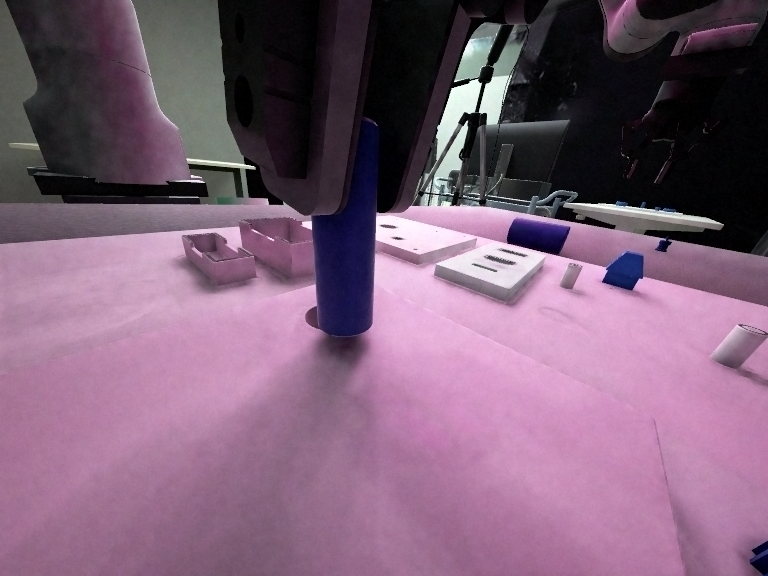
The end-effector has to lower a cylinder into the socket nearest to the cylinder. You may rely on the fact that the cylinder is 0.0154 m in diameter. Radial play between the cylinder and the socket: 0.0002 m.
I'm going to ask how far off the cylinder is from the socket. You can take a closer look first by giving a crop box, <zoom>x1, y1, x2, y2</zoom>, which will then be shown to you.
<zoom>210, 190, 510, 490</zoom>
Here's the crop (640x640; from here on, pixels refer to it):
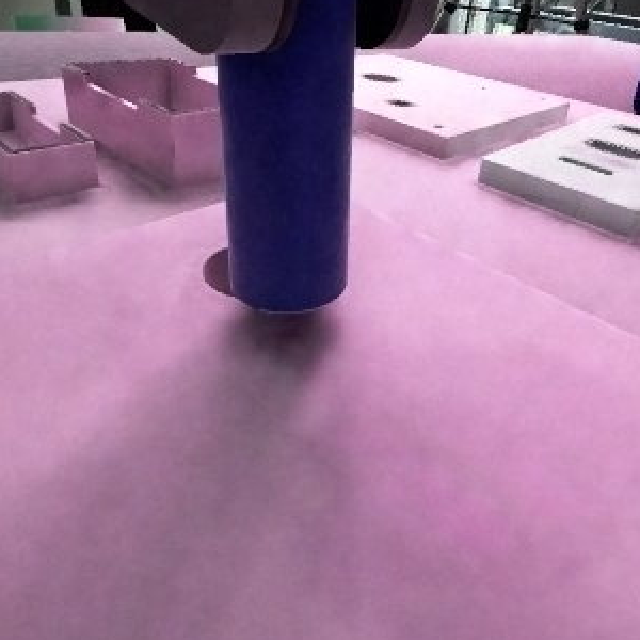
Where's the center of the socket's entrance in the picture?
(258, 267)
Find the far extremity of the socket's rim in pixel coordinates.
(260, 241)
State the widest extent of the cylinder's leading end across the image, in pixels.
116 px
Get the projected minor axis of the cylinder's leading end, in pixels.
59 px
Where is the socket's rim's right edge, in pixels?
(310, 268)
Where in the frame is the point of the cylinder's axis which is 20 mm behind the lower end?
(288, 139)
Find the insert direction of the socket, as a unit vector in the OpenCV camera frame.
[-0.10, 0.90, 0.42]
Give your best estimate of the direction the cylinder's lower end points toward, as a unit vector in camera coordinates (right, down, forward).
[-0.05, 0.93, 0.37]
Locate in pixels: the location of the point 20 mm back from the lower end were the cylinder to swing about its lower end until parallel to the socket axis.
(296, 143)
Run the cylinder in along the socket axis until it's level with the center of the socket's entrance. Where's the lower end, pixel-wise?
(288, 310)
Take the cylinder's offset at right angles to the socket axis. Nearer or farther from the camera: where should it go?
farther
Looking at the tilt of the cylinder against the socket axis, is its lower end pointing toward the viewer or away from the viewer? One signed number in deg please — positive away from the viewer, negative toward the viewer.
-4
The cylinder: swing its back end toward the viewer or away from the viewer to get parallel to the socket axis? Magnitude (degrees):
Toward, 4°
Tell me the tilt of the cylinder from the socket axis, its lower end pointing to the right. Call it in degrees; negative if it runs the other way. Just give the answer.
+3
